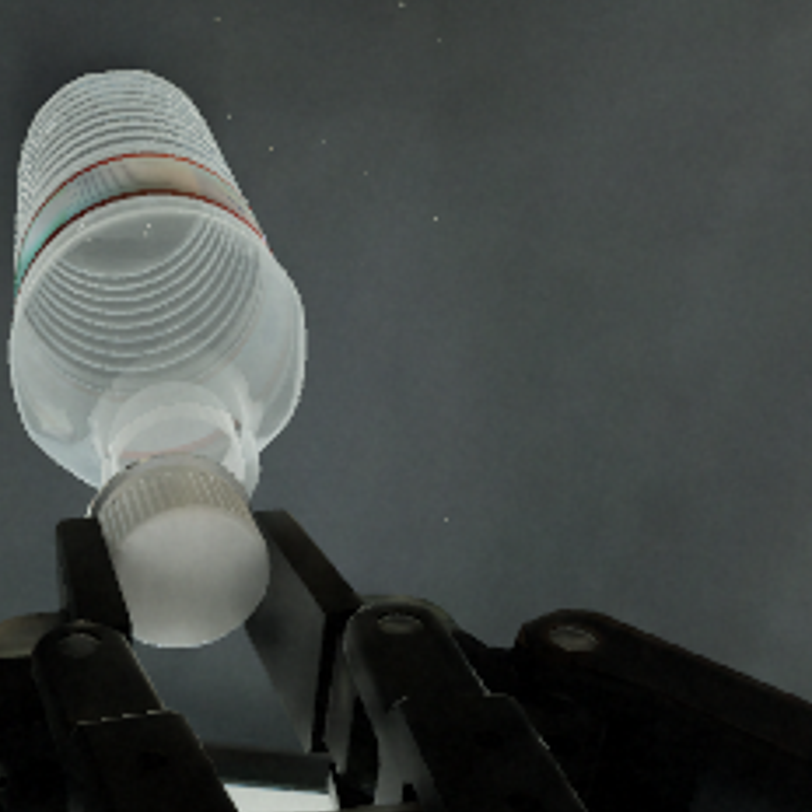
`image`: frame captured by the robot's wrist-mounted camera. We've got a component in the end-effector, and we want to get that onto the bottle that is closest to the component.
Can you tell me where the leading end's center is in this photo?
(167, 527)

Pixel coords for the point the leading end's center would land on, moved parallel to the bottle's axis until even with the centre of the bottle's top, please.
(161, 490)

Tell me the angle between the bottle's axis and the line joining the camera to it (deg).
31°

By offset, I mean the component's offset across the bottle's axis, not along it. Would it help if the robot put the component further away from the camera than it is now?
No

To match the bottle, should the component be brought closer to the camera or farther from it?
Closer

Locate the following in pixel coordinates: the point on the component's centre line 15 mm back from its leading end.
(186, 578)

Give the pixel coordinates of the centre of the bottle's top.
(178, 476)

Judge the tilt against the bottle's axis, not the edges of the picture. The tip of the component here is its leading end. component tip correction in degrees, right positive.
6

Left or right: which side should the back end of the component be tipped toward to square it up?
Left

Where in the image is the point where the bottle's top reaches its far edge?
(187, 530)

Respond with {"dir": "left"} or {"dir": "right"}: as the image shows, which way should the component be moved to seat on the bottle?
{"dir": "right"}

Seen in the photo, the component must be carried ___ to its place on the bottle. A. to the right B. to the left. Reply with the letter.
A
